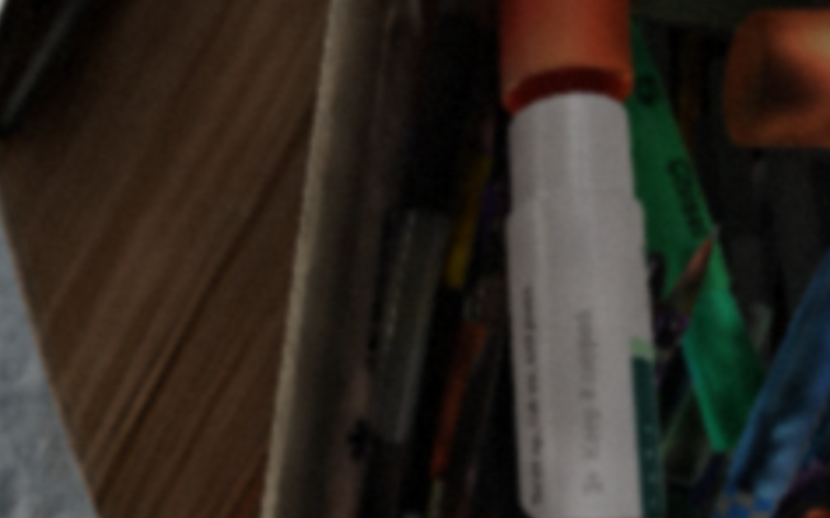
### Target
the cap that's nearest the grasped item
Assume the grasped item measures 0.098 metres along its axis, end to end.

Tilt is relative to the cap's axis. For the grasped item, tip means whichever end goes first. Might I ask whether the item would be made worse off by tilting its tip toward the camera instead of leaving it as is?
No
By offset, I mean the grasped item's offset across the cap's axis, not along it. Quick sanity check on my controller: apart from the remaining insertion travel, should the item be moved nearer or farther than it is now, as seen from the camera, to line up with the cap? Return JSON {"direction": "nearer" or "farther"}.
{"direction": "farther"}
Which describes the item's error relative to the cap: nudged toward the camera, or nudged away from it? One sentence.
It's nudged toward the camera.
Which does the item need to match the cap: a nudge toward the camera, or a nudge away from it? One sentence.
It needs a nudge away from the camera.
